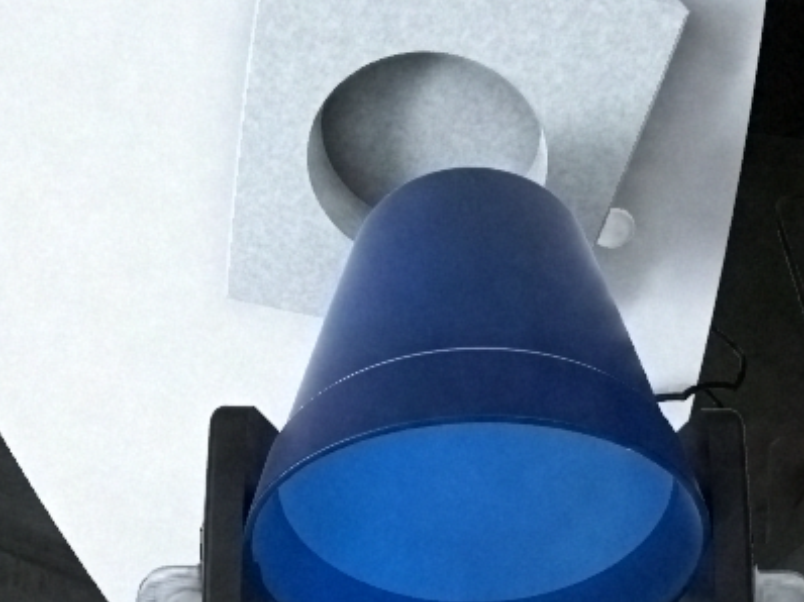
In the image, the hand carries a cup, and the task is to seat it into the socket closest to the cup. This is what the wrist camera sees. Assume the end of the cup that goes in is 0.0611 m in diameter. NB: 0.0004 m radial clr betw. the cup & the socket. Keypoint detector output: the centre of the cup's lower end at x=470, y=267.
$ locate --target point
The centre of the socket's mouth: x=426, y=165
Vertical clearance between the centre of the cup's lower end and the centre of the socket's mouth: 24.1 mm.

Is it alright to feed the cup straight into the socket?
No. Move the cup 12.4 mm to the left and 14.1 mm nearer to the camera. Then slide it straight in.
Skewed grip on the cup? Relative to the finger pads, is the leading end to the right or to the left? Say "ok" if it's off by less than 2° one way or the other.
ok
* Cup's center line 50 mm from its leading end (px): x=474, y=420
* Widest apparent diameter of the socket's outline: 240 px
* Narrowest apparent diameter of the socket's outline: 212 px
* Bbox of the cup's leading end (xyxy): [353, 164, 587, 354]
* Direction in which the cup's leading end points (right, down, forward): [-0.02, -0.63, 0.78]
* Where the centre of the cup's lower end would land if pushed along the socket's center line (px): x=470, y=215
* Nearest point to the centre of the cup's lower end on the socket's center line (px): x=420, y=214
